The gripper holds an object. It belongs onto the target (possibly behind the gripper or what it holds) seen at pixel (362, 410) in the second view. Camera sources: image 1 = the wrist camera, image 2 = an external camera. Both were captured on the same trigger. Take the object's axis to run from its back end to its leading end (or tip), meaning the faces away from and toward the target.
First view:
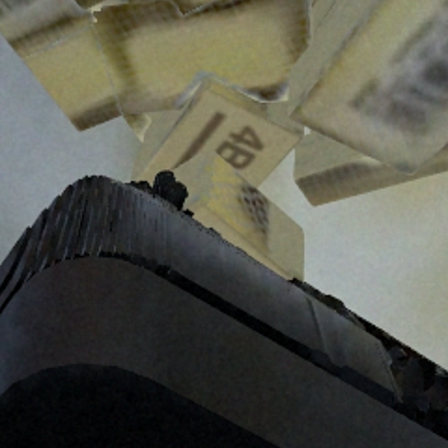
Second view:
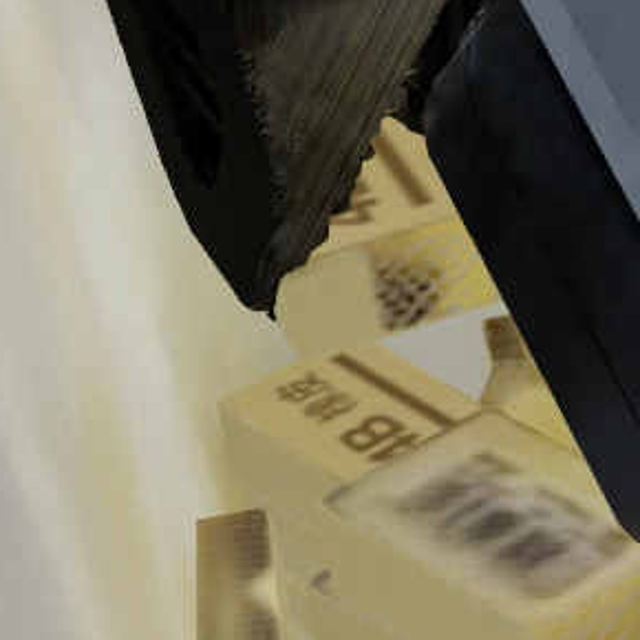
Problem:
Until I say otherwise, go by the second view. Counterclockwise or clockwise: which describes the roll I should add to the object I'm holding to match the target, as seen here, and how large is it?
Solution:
Counterclockwise, 18.2°.

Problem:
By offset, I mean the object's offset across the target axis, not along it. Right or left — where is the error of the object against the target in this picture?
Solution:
Right

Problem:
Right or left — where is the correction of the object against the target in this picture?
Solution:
Left

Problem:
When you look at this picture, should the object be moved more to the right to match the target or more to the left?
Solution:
left

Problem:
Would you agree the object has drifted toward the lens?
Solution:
No

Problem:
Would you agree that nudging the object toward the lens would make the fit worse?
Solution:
No

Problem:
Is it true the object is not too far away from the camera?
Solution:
No
